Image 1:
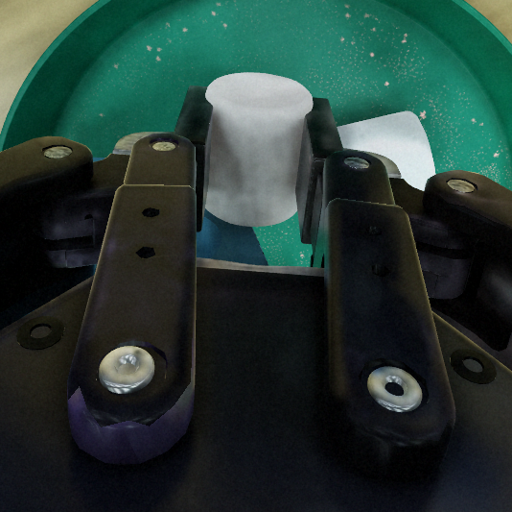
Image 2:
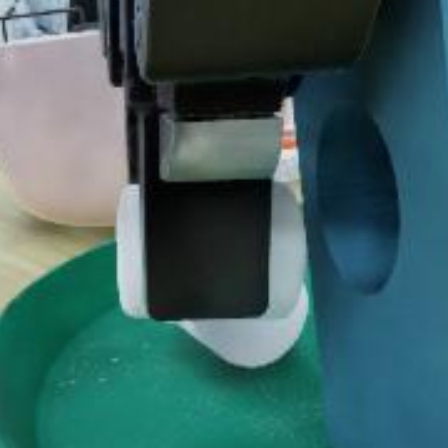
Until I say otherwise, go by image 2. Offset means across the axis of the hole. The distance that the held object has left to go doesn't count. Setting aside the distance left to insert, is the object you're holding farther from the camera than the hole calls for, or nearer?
Farther

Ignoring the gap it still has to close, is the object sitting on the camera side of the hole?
No

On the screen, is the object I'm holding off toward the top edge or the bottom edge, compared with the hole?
bottom

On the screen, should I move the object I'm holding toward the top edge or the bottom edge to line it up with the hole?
top

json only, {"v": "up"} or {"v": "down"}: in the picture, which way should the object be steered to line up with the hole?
{"v": "up"}

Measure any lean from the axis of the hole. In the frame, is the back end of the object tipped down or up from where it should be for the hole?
up

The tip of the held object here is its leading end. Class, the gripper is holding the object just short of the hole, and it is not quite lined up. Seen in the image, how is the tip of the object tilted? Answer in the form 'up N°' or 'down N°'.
down 6°

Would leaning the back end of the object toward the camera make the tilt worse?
Yes

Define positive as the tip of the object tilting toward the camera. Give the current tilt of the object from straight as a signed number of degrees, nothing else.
-3
